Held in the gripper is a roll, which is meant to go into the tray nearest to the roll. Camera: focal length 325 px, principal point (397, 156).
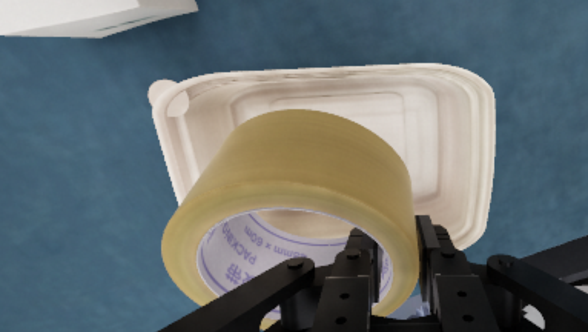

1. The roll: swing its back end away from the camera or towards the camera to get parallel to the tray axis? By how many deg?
Towards, 15.5 degrees

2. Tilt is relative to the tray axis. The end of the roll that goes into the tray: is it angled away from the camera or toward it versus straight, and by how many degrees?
Toward the camera, 15.5°

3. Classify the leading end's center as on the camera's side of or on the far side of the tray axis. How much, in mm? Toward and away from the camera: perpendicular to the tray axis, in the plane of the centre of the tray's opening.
Camera's side, 1 mm

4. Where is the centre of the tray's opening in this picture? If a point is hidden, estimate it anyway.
(342, 180)

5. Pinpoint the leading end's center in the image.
(316, 192)

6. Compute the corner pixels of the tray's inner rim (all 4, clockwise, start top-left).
(150, 81), (493, 63), (479, 252), (212, 281)

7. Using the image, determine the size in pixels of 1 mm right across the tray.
1.7

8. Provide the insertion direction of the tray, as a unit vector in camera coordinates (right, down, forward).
[-0.12, -0.37, 0.92]

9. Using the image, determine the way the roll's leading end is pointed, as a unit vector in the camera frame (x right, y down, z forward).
[-0.03, -0.59, 0.81]

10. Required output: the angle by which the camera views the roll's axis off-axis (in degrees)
43.7 degrees

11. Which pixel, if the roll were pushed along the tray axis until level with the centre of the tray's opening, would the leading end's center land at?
(320, 176)
